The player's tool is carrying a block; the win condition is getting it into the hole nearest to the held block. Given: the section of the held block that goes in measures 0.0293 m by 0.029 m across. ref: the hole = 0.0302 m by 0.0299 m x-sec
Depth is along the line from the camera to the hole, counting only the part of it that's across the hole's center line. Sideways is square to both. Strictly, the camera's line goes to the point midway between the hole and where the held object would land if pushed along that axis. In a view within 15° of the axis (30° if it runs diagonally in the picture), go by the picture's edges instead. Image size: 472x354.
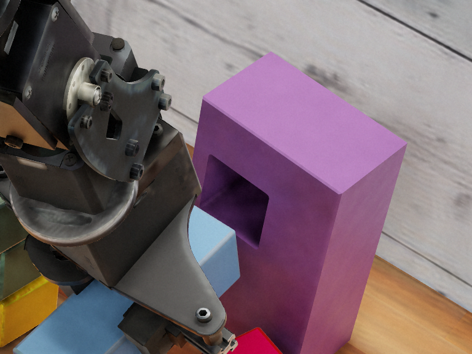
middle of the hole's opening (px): [233, 202]
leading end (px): [210, 235]
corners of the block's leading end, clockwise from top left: [177, 193], [236, 229], [242, 277], [184, 240]
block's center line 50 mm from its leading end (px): [120, 321]
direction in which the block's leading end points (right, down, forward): [0.64, -0.61, 0.46]
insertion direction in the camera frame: [0.65, -0.47, 0.60]
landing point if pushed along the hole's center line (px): [229, 221]
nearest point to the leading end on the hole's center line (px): [214, 216]
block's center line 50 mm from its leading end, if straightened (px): [118, 303]

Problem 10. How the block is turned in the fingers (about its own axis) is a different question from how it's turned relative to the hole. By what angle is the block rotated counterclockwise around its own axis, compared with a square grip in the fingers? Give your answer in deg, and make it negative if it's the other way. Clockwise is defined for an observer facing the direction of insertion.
6

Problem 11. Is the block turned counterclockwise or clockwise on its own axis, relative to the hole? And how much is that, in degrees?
counterclockwise, 6 degrees

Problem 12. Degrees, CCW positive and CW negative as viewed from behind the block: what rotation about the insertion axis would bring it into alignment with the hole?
-6°

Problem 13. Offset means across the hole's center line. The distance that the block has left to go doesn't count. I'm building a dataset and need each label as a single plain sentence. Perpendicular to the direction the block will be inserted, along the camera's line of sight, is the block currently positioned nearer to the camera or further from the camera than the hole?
It is positioned further from the camera.

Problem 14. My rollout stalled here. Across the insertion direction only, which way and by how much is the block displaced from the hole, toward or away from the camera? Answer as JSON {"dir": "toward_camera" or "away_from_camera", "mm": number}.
{"dir": "away_from_camera", "mm": 9.6}

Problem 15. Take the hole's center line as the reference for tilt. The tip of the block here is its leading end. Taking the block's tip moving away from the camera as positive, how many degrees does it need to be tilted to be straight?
9°

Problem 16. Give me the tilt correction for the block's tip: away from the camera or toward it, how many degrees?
Away from the camera, 9°
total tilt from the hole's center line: 12 degrees
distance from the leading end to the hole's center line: 10.8 mm
